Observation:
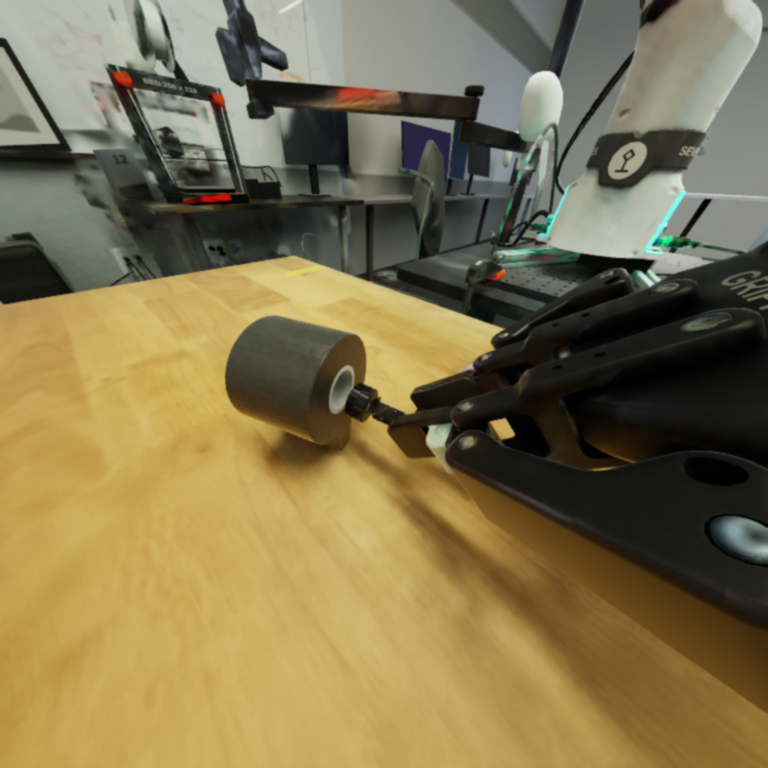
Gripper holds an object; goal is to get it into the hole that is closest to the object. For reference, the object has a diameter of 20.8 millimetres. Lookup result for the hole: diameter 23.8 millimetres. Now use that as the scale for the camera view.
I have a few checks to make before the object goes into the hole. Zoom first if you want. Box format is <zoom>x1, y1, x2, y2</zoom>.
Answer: <zoom>310, 340, 430, 460</zoom>
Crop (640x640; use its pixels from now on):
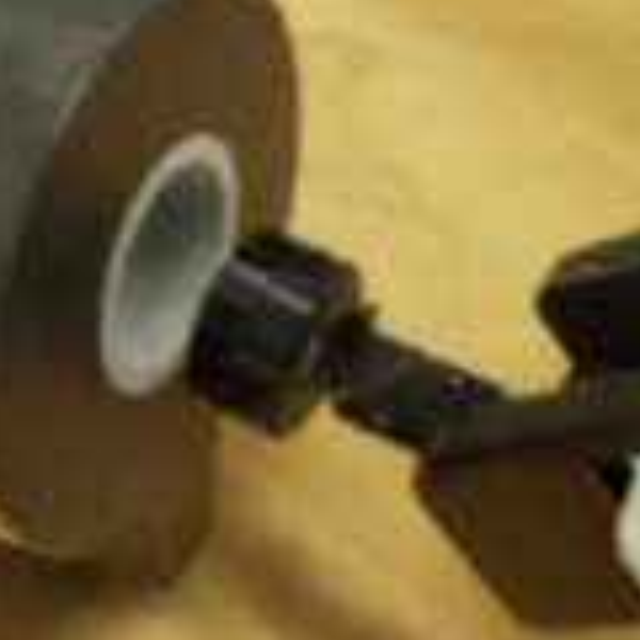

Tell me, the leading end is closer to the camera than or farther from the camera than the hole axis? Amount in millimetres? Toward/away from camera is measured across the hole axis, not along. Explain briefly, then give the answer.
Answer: Leading end at (233, 313), hole at (174, 265)
Gap along the axis ≈ 6.0 mm
Pushed straight in, it lands at (186, 298)
Its miss has a component of 21.4 px farther from the camera
Scale that way ≈ 3.68 px/mm
Offset = 21.4 / 3.68 = 5.8 mm
Answer: farther, 5.8 mm

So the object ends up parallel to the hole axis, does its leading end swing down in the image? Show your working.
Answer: Leading end at (233, 313)
20 mm back along its center line: (392, 384)
If it were straight, that would be at (399, 366)
The difference has a component of 19.7 px down in the image
At about 9.37 px/mm, that's 19.7 / 9.37 = 2.1 mm
Its tail end leans asin(2.1 / 20) = 6° that way, so its leading end points up in the image
Answer: yes

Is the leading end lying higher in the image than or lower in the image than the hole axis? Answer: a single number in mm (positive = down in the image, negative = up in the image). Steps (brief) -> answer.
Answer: Leading end at (233, 313), hole at (174, 265)
Gap along the axis ≈ 6.0 mm
Pushed straight in, it lands at (186, 298)
Its miss has a component of 27.6 px down in the image
Scale that way ≈ 9.07 px/mm
Offset = 27.6 / 9.07 = 3.0 mm
Answer: 3.0
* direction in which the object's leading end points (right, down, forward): [-0.88, -0.36, 0.29]
